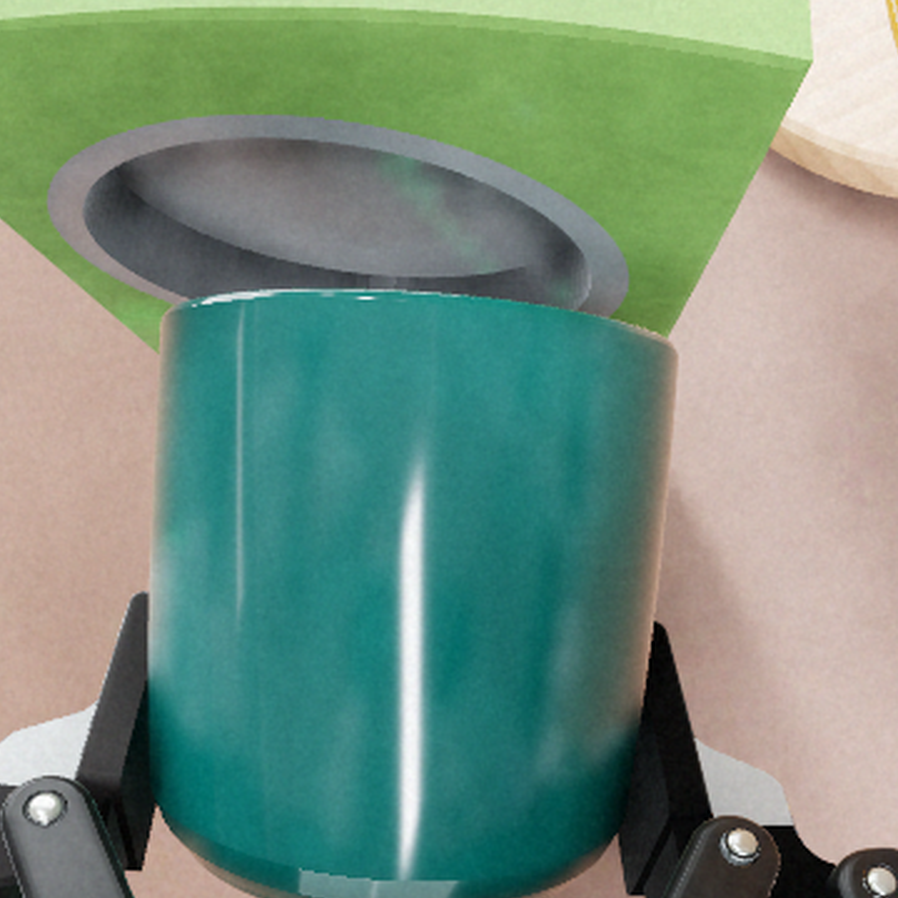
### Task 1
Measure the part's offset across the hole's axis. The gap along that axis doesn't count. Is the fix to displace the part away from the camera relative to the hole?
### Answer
Yes
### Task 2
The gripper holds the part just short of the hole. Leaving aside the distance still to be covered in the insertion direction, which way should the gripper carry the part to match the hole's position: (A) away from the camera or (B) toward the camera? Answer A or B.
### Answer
A
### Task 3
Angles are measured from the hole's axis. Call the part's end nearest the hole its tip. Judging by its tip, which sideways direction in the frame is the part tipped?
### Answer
Left
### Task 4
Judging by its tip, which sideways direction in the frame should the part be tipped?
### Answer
Right
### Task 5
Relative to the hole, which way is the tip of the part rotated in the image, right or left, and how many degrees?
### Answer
Left, 4.6 degrees
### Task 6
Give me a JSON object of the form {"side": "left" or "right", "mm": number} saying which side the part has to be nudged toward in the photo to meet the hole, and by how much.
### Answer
{"side": "left", "mm": 14}
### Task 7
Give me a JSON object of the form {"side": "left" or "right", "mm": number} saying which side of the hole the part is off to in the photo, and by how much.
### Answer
{"side": "right", "mm": 14}
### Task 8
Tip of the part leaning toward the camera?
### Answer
Yes
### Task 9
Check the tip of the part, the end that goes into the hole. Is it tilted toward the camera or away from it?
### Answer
Toward the camera
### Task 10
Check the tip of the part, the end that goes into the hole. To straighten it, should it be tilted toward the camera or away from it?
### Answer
Away from it
